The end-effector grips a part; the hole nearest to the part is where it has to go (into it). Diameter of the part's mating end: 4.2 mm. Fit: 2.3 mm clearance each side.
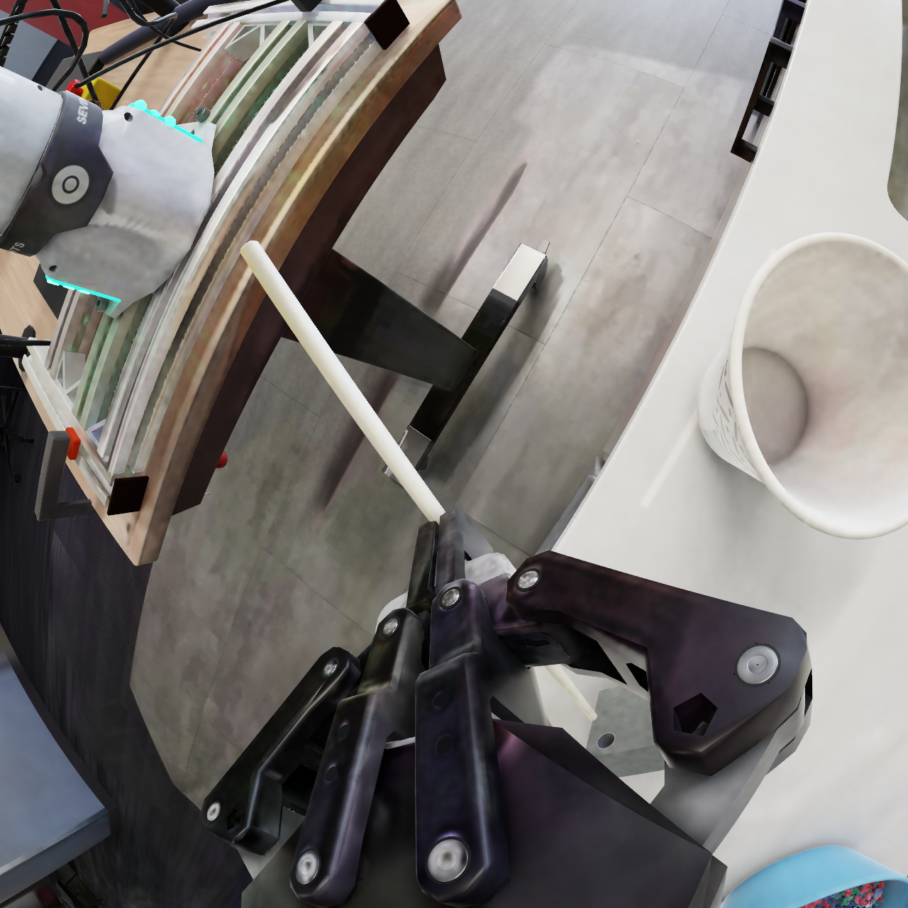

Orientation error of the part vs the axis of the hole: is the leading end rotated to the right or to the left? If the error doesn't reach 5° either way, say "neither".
neither

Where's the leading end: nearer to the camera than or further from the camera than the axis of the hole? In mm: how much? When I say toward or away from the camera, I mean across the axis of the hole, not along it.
7 mm nearer

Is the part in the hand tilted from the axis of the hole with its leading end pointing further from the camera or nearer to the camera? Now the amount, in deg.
7.6° further

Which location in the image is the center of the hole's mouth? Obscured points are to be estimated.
(605, 740)

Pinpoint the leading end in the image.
(593, 717)

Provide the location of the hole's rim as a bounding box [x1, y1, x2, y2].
[597, 733, 614, 748]

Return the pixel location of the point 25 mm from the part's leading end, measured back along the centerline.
(569, 687)

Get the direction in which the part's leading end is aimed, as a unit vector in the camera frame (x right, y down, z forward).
[0.55, 0.80, 0.24]

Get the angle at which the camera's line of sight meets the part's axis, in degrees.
39.7

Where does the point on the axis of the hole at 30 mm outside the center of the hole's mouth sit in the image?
(575, 705)

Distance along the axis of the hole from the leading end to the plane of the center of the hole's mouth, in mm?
24 mm

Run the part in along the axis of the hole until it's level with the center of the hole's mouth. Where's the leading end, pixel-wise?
(616, 745)

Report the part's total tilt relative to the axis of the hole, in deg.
7.7
